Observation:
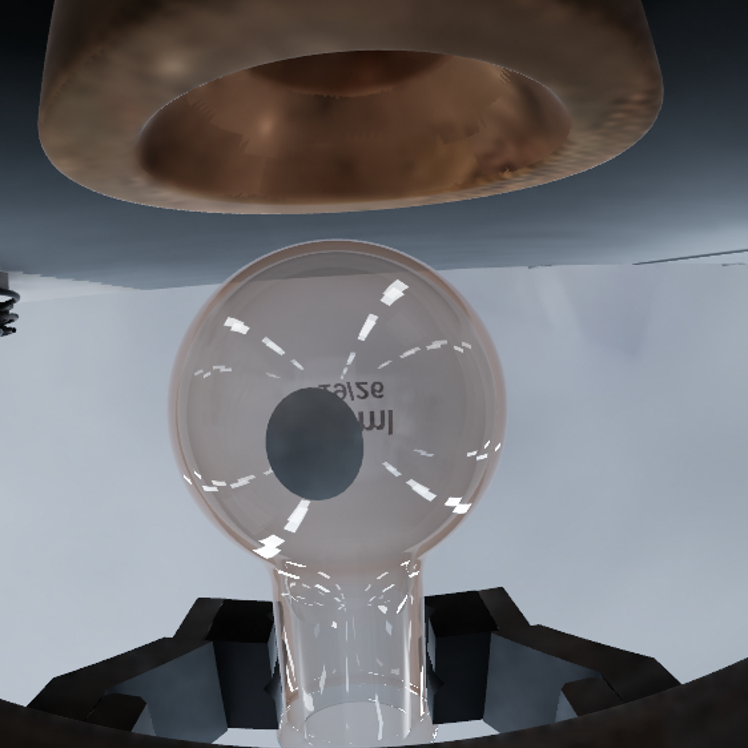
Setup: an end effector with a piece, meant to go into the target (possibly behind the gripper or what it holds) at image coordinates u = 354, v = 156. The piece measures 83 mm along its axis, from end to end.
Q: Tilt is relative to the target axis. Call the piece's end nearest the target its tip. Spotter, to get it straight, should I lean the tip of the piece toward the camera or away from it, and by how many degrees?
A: Toward the camera, 10°
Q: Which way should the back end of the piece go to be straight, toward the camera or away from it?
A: Away from the camera, by 10°.
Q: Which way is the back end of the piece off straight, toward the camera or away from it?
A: Toward the camera, by 10°.
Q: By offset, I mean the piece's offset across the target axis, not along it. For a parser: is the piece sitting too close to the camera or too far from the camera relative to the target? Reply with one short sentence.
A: It is too far from the camera.
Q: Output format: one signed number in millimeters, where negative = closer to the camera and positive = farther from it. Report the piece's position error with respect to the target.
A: 14
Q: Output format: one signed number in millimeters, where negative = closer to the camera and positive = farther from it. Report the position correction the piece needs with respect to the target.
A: -14
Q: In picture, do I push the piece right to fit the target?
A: Yes
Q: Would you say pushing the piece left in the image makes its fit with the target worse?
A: Yes
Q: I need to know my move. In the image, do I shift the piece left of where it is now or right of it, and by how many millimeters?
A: Right of it, 4 mm
